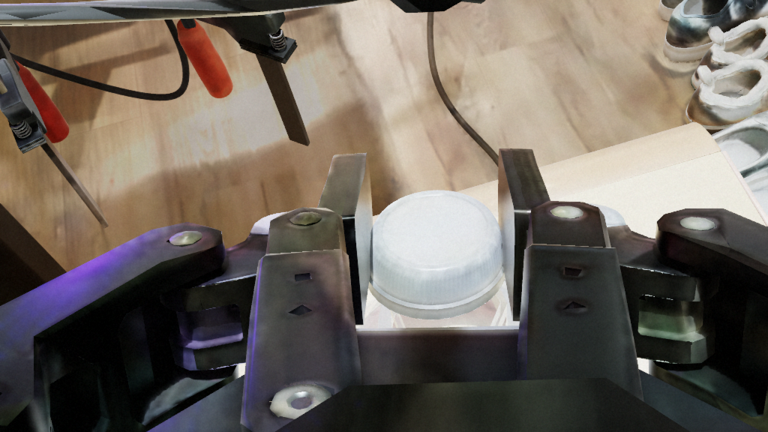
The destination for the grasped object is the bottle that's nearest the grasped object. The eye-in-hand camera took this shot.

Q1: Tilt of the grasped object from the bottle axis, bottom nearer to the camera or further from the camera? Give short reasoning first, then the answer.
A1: Bottom at [435, 267]
10 mm back along its center line: [434, 233]
If it were straight, that would be at [432, 245]
The difference has a component of 13.2 px further from the camera
At about 4.34 px/mm, that's 13.2 / 4.34 = 3.0 mm
Its tail end leans asin(3.0 / 10) = 17° that way, so its bottom points nearer to the camera
Answer: Nearer
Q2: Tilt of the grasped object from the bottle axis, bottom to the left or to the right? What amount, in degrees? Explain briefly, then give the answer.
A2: Bottom at [435, 267]
10 mm back along its center line: [434, 233]
If it were straight, that would be at [432, 245]
The difference has a component of 2.4 px to the right
At about 4.96 px/mm, that's 2.4 / 4.96 = 0.5 mm
Its tail end leans asin(0.5 / 10) = 3° that way, so its bottom points to the left
Answer: Left, 3 deg
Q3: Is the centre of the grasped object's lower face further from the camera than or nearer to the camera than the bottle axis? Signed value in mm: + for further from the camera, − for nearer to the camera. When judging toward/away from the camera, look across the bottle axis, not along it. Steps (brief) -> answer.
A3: Bottom at [435, 267], bottle at [447, 302]
Gap along the axis ≈ 4.9 mm
Pushed straight on, it lands at [436, 278]
Its miss has a component of 25.5 px further from the camera
Scale that way ≈ 4.24 px/mm
Offset = 25.5 / 4.24 = 6.0 mm
Answer: +6.0
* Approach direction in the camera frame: [0.11, 0.51, 0.86]
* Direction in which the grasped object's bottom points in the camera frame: [0.07, 0.75, 0.66]
